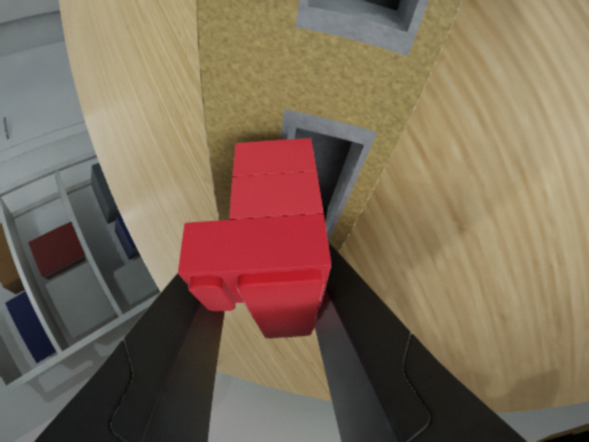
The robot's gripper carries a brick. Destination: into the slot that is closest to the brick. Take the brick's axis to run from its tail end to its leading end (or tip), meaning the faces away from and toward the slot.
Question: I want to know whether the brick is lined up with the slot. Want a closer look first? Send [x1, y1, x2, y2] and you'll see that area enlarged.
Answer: [40, 10, 400, 370]
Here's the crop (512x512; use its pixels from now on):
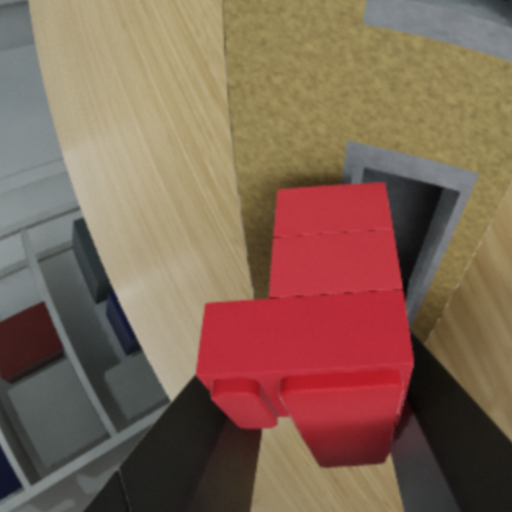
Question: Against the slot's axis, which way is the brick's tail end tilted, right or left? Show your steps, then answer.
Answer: Leading end at (339,281)
30 mm back along its center line: (348,436)
If it were straight, that would be at (296,431)
The difference has a component of 51.6 px right
At about 6.39 px/mm, that's 51.6 / 6.39 = 8.1 mm
Its tail end leans asin(8.1 / 30) = 16° that way, so its leading end points left
So: right
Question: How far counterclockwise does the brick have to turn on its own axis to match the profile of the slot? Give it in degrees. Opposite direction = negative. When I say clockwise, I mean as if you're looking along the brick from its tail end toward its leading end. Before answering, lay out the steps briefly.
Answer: Across its leading end, its midline runs from (298,283) to (380,278)
Matched to the slot, that would run from (297,280) to (380,281)
So it's rolled about 8° counterclockwise
So: -8
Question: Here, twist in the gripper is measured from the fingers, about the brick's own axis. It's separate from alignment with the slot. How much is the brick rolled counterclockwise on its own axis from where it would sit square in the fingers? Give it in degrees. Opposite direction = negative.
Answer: 4
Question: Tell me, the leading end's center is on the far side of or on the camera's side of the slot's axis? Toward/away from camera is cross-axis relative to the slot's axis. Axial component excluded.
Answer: camera's side
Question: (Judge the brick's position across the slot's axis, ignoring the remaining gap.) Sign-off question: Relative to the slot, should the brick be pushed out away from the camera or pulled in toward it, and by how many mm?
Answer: Out away from the camera, 2.8 mm
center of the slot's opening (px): (382,270)
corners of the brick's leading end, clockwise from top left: (277,189), (385,181), (377,337), (311,341)
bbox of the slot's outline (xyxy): [332, 165, 460, 336]
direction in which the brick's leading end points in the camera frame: [-0.07, -0.83, 0.55]
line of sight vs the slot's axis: 51 degrees
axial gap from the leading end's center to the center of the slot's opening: 7.4 mm
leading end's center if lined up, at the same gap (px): (376,298)
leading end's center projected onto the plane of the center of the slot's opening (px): (347,252)
